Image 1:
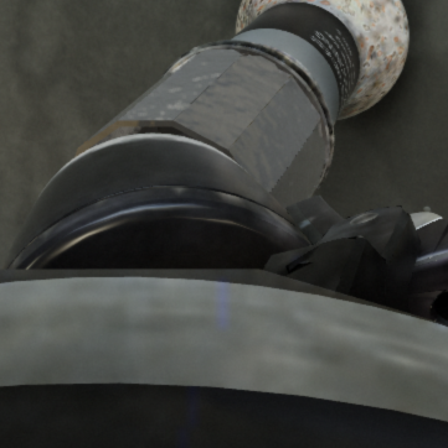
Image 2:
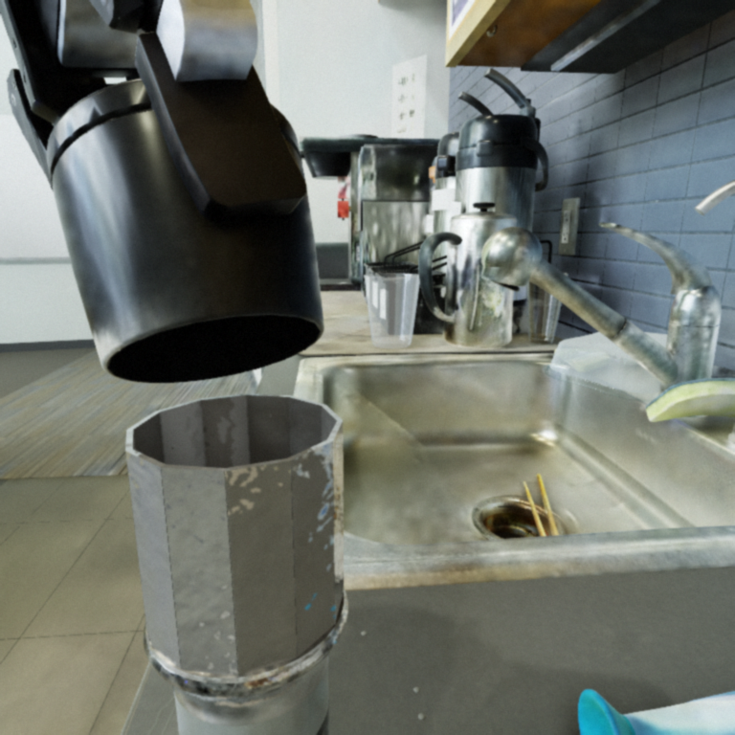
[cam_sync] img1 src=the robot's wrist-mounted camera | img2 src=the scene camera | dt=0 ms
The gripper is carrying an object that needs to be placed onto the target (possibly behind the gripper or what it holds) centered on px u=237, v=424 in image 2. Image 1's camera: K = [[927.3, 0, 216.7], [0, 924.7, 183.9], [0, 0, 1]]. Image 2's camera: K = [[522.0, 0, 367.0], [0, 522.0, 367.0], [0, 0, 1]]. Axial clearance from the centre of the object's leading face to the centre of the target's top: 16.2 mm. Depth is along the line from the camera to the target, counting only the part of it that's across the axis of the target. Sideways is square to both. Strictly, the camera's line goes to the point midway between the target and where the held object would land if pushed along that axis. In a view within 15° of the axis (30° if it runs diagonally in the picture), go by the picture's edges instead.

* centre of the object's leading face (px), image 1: (151, 251)
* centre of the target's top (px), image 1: (163, 222)
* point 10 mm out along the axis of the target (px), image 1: (144, 244)
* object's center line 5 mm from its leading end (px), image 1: (152, 261)
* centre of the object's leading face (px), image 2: (220, 354)
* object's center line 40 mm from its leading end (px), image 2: (190, 201)
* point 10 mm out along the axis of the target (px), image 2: (234, 383)
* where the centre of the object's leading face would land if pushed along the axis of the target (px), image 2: (225, 419)
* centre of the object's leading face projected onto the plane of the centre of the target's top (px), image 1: (182, 214)
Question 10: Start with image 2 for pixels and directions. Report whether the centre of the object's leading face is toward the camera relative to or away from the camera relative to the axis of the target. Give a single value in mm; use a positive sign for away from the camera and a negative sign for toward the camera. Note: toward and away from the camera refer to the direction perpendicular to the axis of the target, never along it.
4
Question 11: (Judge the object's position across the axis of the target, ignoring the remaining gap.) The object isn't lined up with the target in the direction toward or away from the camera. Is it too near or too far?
Too far
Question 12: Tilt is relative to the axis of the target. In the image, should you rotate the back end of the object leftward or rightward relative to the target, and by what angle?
Rightward, 7°
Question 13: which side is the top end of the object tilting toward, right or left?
left
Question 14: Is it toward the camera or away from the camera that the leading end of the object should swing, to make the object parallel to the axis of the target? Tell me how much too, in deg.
away, 28°
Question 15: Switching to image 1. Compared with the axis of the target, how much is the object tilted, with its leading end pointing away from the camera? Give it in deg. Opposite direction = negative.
23
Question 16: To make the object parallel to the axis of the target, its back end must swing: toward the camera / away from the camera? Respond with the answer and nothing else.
away
